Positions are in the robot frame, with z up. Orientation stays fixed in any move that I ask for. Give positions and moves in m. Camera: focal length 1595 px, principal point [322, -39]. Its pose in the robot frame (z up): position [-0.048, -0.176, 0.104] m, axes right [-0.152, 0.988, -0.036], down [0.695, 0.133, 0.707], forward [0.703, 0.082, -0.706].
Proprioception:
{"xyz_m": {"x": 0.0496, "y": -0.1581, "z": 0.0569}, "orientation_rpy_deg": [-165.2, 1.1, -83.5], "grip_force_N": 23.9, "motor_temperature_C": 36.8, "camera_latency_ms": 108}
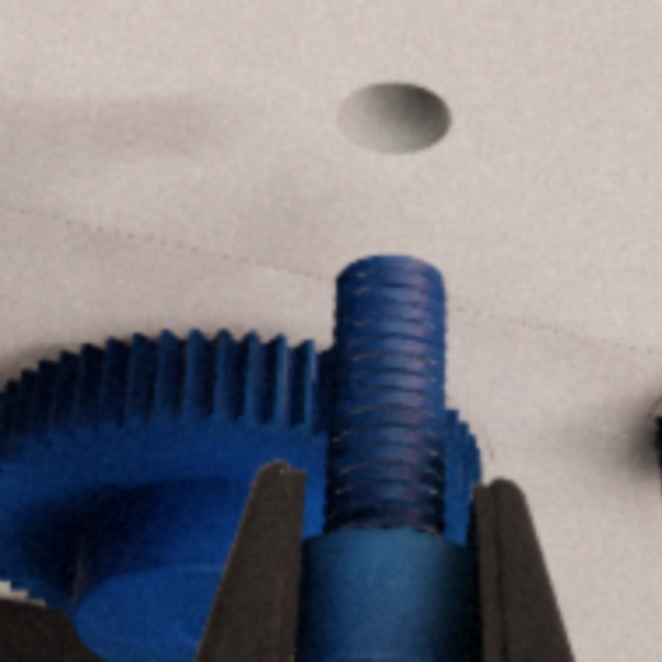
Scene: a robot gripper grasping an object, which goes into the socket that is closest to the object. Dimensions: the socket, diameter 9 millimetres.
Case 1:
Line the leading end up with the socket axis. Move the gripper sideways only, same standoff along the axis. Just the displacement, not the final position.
{"x": 0.0018, "y": 0.0004, "z": 0.0000}
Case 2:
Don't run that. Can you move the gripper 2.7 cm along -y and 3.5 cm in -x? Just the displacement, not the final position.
{"x": -0.0350, "y": -0.0270, "z": 0.0000}
